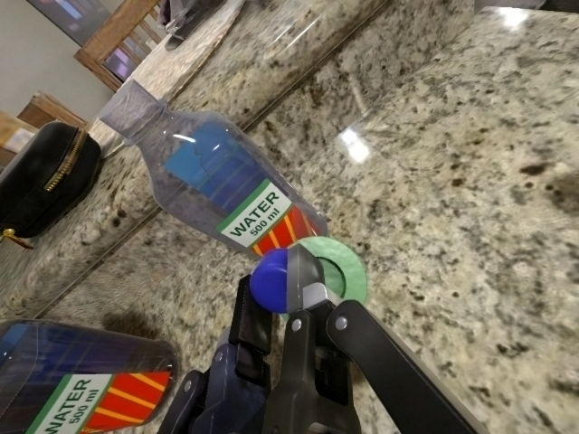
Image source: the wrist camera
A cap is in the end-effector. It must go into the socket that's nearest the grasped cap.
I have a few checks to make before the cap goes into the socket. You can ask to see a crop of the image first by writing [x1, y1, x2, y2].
[210, 190, 380, 360]
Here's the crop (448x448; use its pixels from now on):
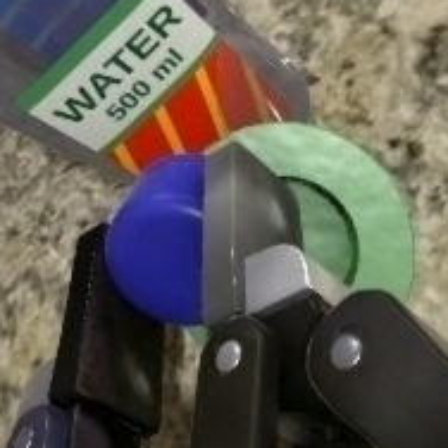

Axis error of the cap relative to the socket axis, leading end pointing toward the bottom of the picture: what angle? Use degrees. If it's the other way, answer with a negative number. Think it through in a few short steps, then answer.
Leading end at (198, 216)
10 mm back along its center line: (185, 243)
If it were straight, that would be at (192, 222)
The difference has a component of 22.4 px toward the bottom of the picture
At about 5.07 px/mm, that's 22.4 / 5.07 = 4.4 mm
Its tail end leans asin(4.4 / 10) = 26° that way, so its leading end points toward the top of the picture
Answer: -26

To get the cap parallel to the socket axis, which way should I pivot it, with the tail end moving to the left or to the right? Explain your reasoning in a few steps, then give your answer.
Leading end at (198, 216)
10 mm back along its center line: (185, 243)
If it were straight, that would be at (192, 222)
The difference has a component of 7.3 px to the left
At about 4.95 px/mm, that's 7.3 / 4.95 = 1.5 mm
Its tail end leans asin(1.5 / 10) = 9° that way, so its leading end points to the right
Answer: Right

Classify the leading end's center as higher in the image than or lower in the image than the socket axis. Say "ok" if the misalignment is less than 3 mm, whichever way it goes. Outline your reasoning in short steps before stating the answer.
Leading end at (198, 216), socket at (285, 249)
Gap along the axis ≈ 9.5 mm
Pushed straight in, it lands at (202, 211)
Its miss has a component of 37.4 px toward the top of the picture
Scale that way ≈ 4.48 px/mm
Offset = 37.4 / 4.48 = 8.3 mm
Answer: Higher

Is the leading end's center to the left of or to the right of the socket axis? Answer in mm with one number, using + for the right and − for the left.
-18.7

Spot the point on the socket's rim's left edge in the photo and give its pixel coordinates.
(212, 248)

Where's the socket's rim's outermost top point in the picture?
(284, 175)

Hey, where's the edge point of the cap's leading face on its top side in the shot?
(189, 152)

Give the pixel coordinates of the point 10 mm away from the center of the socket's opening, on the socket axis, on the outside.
(285, 258)

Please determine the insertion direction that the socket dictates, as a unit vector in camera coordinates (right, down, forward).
[0.09, 0.10, 0.99]

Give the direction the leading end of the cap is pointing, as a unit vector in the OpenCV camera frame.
[0.23, -0.36, 0.91]

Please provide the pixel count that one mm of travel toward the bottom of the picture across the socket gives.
4.5
